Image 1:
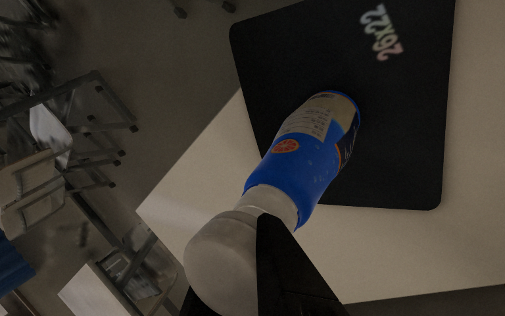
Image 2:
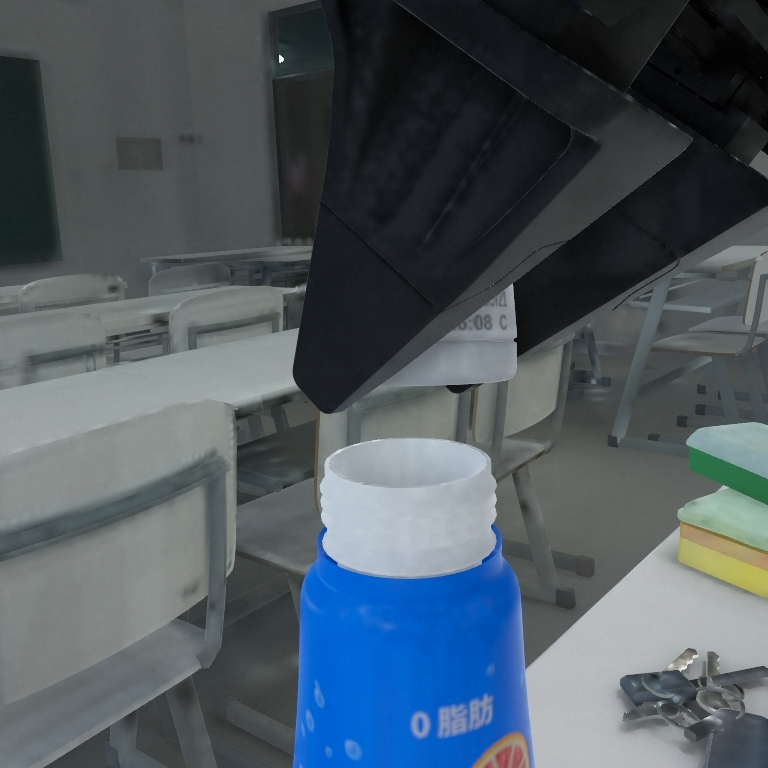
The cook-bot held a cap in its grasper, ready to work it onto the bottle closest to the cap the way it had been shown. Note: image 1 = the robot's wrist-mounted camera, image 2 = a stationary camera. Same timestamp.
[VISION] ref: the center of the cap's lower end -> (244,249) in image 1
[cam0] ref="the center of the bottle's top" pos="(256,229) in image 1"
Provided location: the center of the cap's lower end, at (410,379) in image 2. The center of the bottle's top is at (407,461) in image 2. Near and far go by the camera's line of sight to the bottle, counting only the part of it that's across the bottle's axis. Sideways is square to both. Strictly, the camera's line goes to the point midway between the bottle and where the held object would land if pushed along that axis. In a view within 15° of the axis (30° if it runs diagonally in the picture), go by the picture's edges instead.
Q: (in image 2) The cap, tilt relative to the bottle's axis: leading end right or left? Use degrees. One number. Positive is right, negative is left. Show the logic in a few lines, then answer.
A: Leading end at (410,379)
10 mm back along its center line: (409,328)
If it were straight, that would be at (409,329)
The difference has a component of 0.1 px right
At about 5.18 px/mm, that's 0.1 / 5.18 = 0.0 mm
Its tail end leans asin(0.0 / 10) = 0° that way
=> 0

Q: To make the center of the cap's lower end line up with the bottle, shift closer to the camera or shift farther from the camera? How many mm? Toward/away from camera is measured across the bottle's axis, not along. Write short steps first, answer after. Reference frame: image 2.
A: Image 2: leading end at (410,379), bottle at (407,461)
Image 1: leading end at (244,249), bottle at (256,229)
Let g be the gap along the axis, d the offset away from image 2's camera, and s the offset to the right in image 2
s ≈ 0.9 mm
In image 2 it looks 15.7 mm out along the axis: 0.95 g + 0.31 d = 15.7
In image 1 it looks 10.4 mm out along the axis: 0.77 g - 0.61 d - 0.18 s = 10.4
Solving: g = 15.7 mm, d = 2.5 mm
=> 2.5 mm closer

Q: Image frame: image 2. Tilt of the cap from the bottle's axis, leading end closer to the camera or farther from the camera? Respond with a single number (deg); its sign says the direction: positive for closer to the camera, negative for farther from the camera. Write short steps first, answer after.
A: If it were straight, the cap would be seen about 77° from end-on
It's seen about 87° from end-on
Its tail end leans 87 - 77 = 10° farther from the camera, so its leading end points closer to the camera
=> +10

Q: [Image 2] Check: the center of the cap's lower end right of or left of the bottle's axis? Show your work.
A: Leading end at (410,379), bottle at (407,461)
Gap along the axis ≈ 15.7 mm
Pushed straight on, it lands at (411,457)
Its miss has a component of 4.4 px right
Scale that way ≈ 5.06 px/mm
Offset = 4.4 / 5.06 = 0.9 mm
=> right
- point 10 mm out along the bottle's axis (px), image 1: (247,243)
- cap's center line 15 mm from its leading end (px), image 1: (227,271)
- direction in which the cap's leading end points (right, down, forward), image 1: [0.42, -0.28, 0.86]
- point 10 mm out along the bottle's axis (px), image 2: (406,411)
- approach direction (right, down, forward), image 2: [0.02, 0.97, 0.22]
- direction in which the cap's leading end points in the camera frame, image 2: [0.02, 1.00, 0.06]
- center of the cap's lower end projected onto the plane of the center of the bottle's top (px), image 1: (258,227)
